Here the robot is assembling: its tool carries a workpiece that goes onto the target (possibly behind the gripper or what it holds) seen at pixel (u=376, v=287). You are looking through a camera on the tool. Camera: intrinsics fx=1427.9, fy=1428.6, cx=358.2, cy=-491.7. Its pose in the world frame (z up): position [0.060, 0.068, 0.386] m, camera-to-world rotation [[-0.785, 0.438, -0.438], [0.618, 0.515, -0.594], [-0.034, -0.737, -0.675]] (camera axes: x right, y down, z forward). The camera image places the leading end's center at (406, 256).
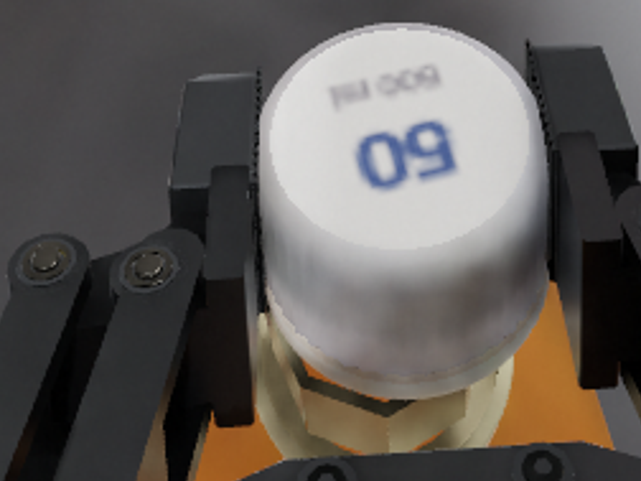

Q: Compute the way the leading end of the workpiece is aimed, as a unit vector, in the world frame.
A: [0.15, 0.22, -0.96]
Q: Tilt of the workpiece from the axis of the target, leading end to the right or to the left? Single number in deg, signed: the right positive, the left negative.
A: 0
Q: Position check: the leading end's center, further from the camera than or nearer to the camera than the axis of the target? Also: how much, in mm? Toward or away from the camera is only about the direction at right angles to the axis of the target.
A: 0 mm
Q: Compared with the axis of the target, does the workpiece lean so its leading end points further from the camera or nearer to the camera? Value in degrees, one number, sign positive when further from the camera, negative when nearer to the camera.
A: -15
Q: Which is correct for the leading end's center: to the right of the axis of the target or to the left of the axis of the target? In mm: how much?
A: right, 4 mm
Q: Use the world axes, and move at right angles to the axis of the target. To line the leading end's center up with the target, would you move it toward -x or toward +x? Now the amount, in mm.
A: +x, 3 mm
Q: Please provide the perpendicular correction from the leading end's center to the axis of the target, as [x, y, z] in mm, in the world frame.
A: [3.1, -1.9, 0.0]
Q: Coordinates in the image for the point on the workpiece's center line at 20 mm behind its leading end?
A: (399, 134)
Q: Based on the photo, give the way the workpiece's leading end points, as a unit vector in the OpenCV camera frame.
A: [0.05, 0.89, 0.46]
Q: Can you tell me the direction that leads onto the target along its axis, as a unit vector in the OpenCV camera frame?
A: [0.03, 0.74, 0.68]
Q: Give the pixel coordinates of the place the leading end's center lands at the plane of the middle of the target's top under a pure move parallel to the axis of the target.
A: (406, 283)
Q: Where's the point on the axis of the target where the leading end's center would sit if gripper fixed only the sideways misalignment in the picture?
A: (374, 260)
